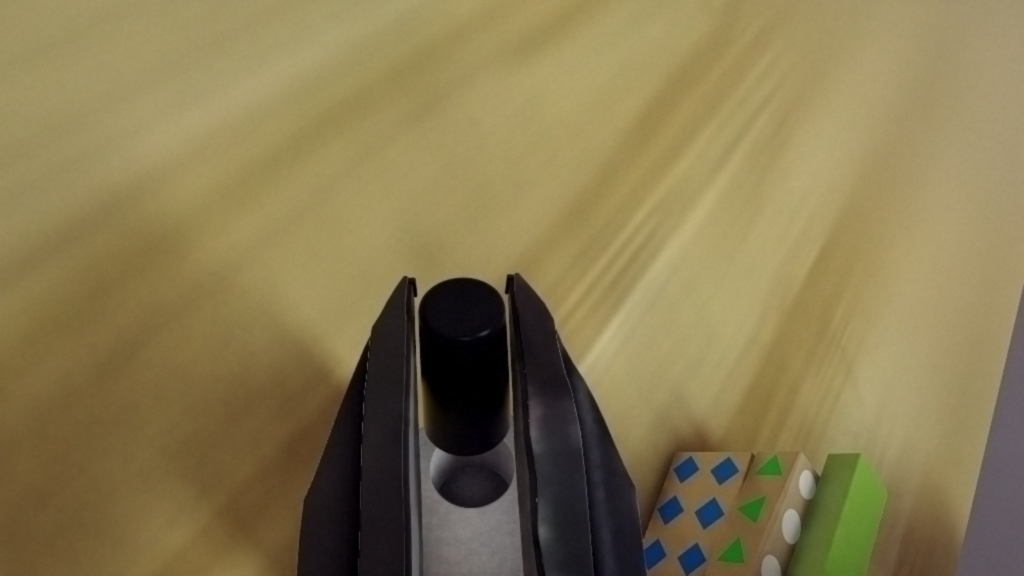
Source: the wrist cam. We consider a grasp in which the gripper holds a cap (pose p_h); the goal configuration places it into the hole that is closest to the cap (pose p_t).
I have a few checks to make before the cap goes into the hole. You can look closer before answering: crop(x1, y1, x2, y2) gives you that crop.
crop(340, 230, 660, 550)
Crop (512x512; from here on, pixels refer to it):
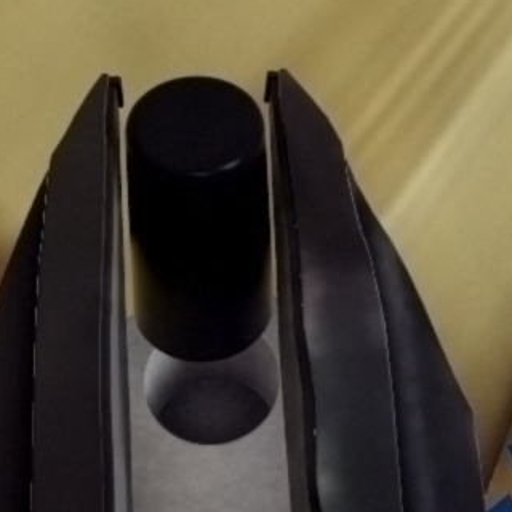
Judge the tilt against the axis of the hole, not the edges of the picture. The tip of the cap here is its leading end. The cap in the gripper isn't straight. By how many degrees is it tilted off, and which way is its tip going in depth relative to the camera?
6°, tip toward the camera
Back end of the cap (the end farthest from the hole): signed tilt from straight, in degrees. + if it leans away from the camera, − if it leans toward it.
6°
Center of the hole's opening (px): (211, 379)
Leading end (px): (203, 303)
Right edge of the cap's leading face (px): (273, 297)
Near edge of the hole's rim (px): (216, 444)
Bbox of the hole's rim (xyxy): [143, 318, 279, 444]
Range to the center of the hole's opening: 15.6 cm
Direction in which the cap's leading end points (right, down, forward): [-0.02, 0.71, 0.70]
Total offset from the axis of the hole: 0.0004 m
